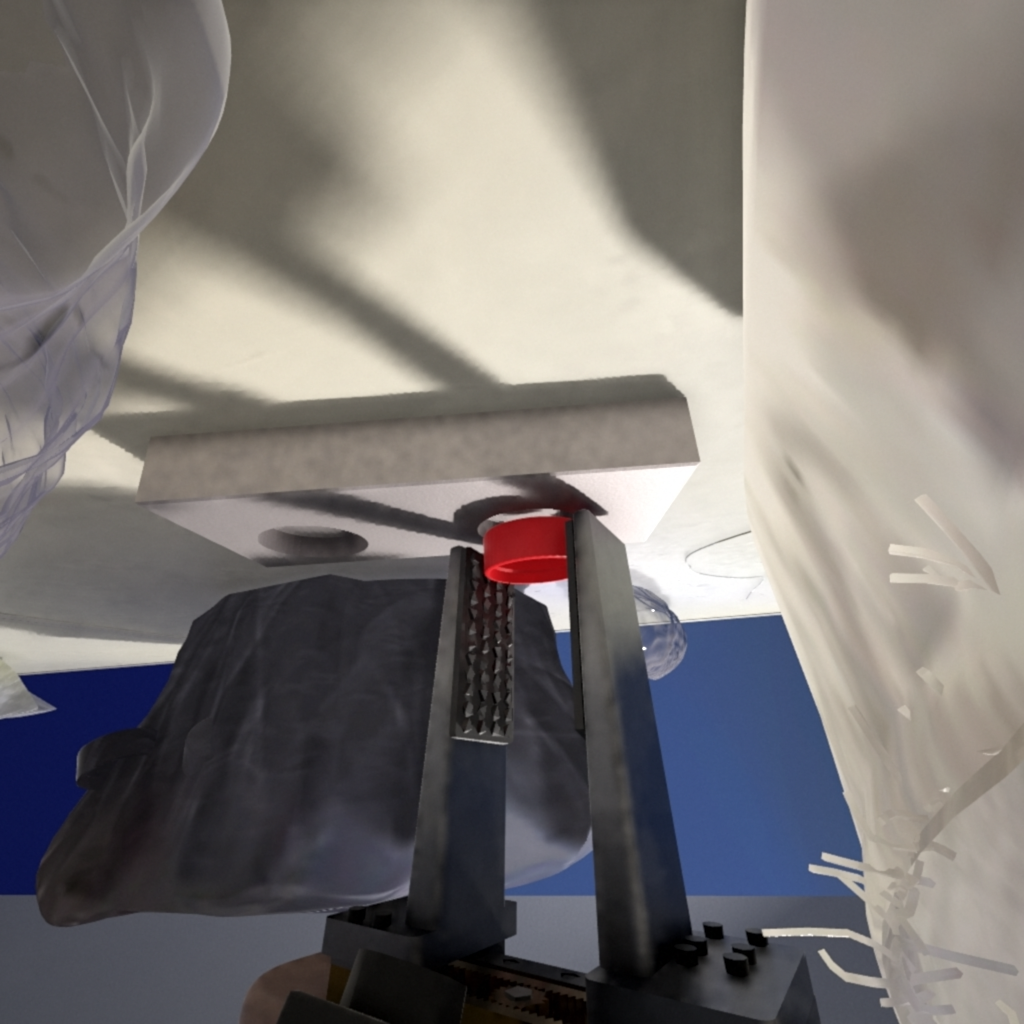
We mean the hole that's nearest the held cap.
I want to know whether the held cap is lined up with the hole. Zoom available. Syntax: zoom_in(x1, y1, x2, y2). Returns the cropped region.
zoom_in(410, 410, 640, 640)
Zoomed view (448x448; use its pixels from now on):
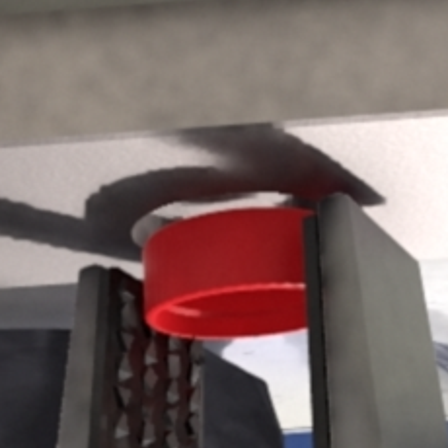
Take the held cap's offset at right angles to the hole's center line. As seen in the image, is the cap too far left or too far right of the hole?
Too far right
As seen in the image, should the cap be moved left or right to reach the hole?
Left
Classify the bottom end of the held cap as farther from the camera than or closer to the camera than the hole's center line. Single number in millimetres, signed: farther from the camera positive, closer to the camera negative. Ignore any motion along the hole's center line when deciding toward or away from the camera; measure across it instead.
-3
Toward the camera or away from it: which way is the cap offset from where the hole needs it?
Toward
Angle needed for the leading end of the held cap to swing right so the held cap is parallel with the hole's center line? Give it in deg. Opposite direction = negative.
0
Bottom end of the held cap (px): (244, 240)
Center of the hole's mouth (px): (233, 230)
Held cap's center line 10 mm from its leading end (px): (249, 305)
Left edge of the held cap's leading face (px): (142, 247)
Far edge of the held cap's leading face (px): (246, 269)
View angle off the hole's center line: 71 degrees
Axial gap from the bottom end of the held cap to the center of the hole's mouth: 3 mm
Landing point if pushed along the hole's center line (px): (242, 222)
